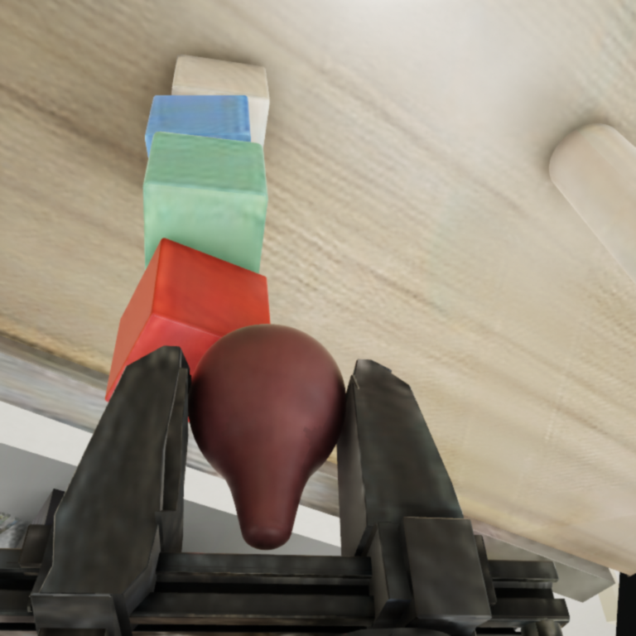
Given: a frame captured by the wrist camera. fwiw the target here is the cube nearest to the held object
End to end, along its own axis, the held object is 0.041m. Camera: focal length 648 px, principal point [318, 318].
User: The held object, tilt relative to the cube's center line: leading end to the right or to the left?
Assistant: Right
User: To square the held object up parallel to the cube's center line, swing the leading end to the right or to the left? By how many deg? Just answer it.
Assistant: Left, 3 degrees
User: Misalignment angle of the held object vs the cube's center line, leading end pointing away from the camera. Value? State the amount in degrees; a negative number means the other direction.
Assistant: -1
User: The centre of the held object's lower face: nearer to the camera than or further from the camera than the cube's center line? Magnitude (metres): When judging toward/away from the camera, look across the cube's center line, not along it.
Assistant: Nearer, 0.007 m
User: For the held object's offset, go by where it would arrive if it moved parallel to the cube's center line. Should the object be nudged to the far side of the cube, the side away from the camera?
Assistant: Yes
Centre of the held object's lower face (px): [267, 371]
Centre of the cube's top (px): [188, 377]
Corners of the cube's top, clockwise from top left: [146, 310], [276, 351], [224, 433], [103, 402]
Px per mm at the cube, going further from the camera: 3.1
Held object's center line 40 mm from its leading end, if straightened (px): [279, 536]
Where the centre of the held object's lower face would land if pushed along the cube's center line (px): [266, 352]
